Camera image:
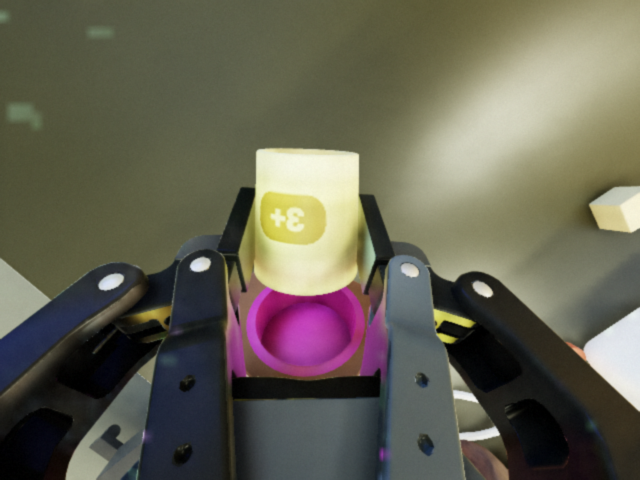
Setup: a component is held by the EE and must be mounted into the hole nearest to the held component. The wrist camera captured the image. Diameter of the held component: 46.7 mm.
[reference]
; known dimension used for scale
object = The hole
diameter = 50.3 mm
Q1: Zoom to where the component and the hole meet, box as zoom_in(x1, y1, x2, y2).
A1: zoom_in(80, 90, 470, 480)
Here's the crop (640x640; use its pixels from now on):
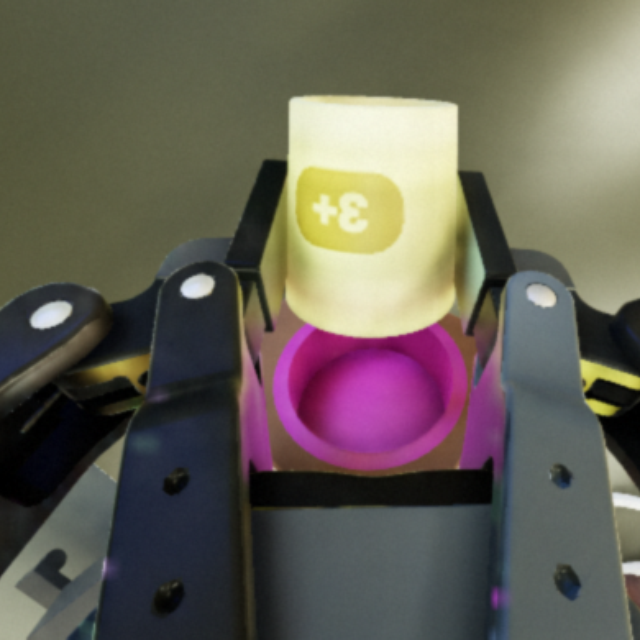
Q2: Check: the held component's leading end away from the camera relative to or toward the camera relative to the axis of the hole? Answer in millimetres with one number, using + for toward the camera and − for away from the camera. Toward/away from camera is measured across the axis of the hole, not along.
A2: -7.5
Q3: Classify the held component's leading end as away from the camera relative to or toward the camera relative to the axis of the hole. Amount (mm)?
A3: away, 7.5 mm
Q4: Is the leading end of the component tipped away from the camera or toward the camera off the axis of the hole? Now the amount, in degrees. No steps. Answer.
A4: toward, 13°
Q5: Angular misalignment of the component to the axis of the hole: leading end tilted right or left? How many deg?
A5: left, 1°
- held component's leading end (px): (371,286)
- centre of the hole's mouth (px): (371,369)
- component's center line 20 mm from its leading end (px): (372,219)
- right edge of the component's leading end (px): (453,286)
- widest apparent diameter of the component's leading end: 169 px
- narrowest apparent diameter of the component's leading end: 86 px
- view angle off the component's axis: 60°
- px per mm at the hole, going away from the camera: 2.8
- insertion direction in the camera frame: [-0.03, 0.80, 0.60]
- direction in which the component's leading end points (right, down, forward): [-0.04, 0.92, 0.40]
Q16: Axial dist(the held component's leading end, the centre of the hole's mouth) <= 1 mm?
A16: no
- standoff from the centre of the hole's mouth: 27.9 mm
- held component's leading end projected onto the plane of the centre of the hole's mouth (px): (371,349)
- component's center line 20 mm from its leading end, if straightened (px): (371,227)
